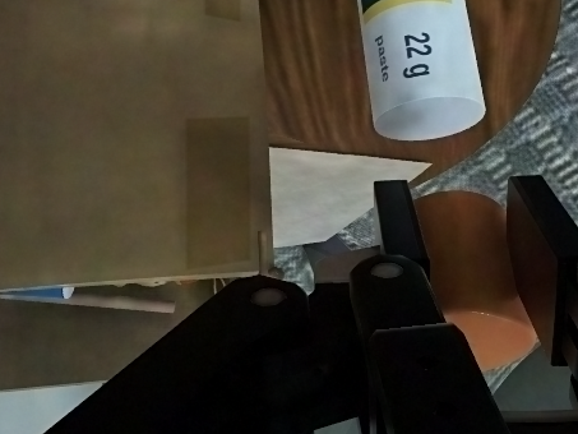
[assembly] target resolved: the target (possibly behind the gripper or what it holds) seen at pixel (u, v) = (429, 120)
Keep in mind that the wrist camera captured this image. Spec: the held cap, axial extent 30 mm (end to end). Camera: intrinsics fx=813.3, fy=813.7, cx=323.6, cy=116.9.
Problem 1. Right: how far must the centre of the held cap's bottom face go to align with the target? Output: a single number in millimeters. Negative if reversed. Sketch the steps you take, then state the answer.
Leading end at (446, 228), target at (429, 120)
Gap along the axis ≈ 26.7 mm
Pushed straight on, it lands at (429, 120)
Its miss has a component of 0.1 px left
Scale that way ≈ 4.2 px/mm
Offset = 0.1 / 4.2 = 0.0 mm
Answer: 0.0
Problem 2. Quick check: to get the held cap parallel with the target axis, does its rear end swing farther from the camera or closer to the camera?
farther
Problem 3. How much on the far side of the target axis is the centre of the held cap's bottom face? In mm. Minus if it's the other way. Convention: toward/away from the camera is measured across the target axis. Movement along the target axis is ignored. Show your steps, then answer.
Leading end at (446, 228), target at (429, 120)
Gap along the axis ≈ 26.7 mm
Pushed straight on, it lands at (429, 120)
Its miss has a component of 0.6 px farther from the camera
Scale that way ≈ 1.53 px/mm
Offset = 0.6 / 1.53 = 0.4 mm
Answer: +0.4
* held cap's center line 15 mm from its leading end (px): (456, 284)
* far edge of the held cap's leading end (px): (452, 263)
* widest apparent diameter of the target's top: 112 px
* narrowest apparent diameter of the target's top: 41 px
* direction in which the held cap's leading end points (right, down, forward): [-0.03, -0.71, 0.71]
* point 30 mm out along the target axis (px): (449, 242)
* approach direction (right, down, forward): [-0.10, -0.92, 0.39]
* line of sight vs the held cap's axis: 54°
